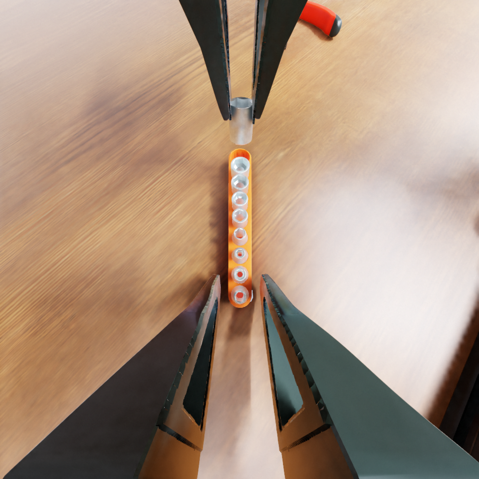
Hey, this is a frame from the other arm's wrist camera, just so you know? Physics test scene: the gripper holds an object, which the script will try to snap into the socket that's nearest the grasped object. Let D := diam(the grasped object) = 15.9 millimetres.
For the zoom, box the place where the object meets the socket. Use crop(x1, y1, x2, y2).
crop(180, 90, 280, 190)
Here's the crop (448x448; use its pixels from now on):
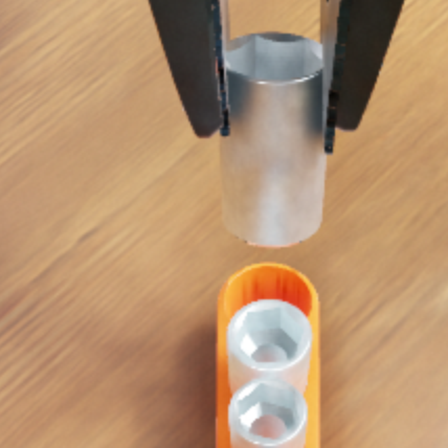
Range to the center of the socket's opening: 14.0 cm
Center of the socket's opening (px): (267, 301)
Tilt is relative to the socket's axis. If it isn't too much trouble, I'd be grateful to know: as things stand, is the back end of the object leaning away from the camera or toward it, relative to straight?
Away
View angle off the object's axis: 62.6°
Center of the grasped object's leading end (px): (271, 220)
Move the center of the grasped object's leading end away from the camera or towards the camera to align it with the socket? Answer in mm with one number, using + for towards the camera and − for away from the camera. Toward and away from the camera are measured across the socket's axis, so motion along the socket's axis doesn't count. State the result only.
0
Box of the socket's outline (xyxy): [224, 266, 310, 337]
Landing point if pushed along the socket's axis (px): (270, 302)
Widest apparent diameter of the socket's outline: 86 px
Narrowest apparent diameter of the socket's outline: 72 px
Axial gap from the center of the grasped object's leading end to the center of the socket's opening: 17 mm
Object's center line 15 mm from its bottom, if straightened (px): (273, 122)
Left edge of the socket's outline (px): (224, 300)
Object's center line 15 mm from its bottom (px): (274, 105)
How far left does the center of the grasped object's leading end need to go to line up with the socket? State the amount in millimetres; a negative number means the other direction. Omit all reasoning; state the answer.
+1
